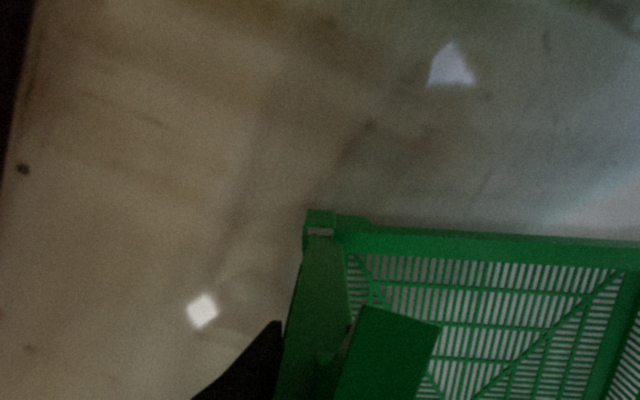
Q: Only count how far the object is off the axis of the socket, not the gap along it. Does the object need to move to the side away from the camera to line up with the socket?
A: No

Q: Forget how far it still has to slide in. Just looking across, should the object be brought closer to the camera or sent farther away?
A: closer

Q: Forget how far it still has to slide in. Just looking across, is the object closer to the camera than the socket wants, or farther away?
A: farther away

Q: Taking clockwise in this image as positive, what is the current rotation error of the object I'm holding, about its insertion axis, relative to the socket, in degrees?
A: +14°

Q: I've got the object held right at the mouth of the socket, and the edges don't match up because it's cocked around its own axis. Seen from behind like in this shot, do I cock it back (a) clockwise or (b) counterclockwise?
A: b

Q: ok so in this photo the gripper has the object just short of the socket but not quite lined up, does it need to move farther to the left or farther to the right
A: farther to the left

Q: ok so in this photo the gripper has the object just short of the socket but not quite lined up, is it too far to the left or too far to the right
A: too far to the right

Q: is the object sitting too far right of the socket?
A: yes

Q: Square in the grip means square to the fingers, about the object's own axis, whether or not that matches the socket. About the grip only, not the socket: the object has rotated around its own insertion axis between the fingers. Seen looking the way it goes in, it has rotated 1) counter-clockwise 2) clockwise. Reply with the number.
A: 2

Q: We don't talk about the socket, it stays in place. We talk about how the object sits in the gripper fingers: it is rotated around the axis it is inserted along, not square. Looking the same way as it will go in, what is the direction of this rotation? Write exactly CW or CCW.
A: CW

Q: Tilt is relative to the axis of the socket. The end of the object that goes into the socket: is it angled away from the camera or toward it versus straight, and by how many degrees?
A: Away from the camera, 11°
